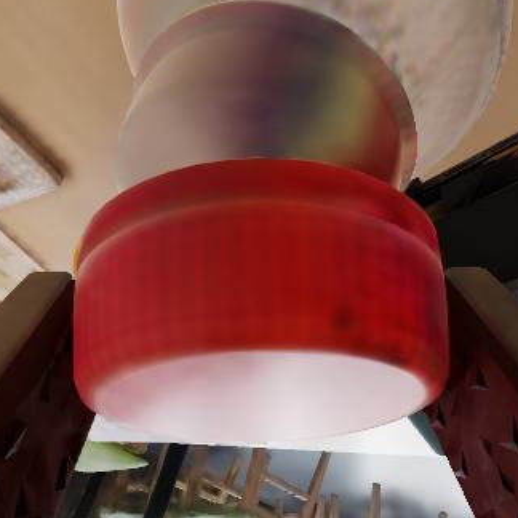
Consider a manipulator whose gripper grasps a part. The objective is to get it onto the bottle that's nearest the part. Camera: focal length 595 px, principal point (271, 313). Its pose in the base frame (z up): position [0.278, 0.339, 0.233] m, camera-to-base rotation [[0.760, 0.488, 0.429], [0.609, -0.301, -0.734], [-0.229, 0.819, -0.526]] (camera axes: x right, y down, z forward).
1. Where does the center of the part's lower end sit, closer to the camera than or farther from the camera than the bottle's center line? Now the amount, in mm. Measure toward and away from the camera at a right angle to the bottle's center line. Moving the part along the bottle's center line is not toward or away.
Closer, 0.9 mm
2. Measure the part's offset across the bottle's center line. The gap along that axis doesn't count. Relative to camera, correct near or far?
Far
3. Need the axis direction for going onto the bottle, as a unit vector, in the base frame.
[0.00, 0.00, -1.00]
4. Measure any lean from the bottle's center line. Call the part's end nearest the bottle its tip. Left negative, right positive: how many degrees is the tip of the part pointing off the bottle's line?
-16°
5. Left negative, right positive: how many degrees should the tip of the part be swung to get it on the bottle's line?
16°
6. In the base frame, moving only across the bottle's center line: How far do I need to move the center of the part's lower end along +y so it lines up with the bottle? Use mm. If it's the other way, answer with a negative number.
-2.3
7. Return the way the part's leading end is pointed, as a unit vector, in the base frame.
[-0.29, -0.04, -0.96]
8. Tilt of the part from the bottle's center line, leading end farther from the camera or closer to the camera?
Closer
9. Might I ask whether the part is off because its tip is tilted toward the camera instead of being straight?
Yes
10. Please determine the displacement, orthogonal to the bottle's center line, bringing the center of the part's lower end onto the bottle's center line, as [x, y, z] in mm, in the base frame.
[-2.8, -2.3, 0.0]
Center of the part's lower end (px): (260, 266)
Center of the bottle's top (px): (247, 210)
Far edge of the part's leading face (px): (232, 331)
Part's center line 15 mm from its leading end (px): (262, 387)
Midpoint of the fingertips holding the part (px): (260, 335)
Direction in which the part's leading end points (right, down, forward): [-0.03, -0.91, 0.41]
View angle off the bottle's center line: 50°
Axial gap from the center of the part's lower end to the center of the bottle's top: 8.4 mm
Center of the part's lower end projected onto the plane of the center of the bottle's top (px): (276, 215)
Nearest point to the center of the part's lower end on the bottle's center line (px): (230, 261)
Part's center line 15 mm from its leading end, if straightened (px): (226, 376)
